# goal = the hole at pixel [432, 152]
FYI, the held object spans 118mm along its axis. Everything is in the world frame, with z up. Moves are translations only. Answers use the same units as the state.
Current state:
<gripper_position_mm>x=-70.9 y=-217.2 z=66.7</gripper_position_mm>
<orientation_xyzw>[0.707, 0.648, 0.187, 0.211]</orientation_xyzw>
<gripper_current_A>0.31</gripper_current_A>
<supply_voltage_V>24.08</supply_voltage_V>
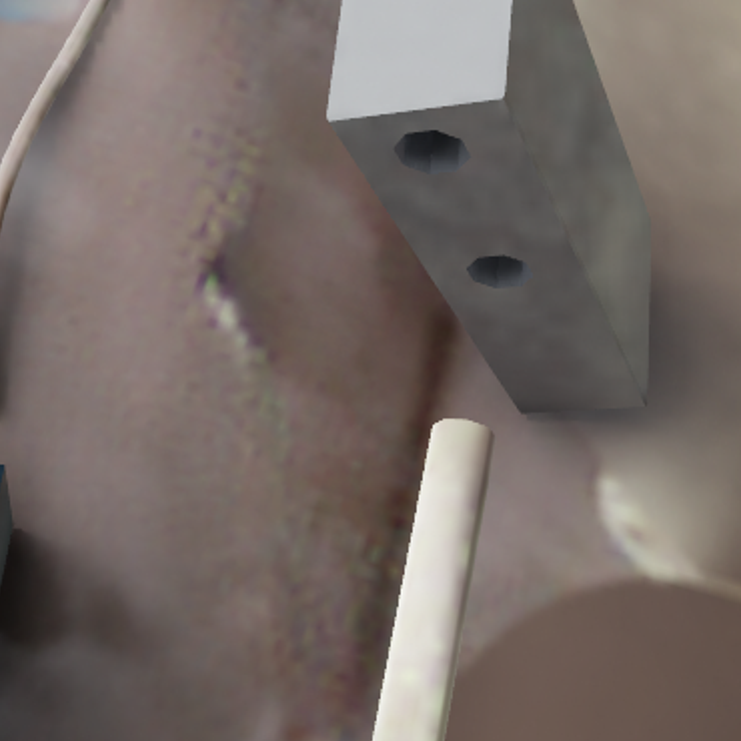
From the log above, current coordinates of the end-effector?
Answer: x=-70.9 y=-217.2 z=66.7
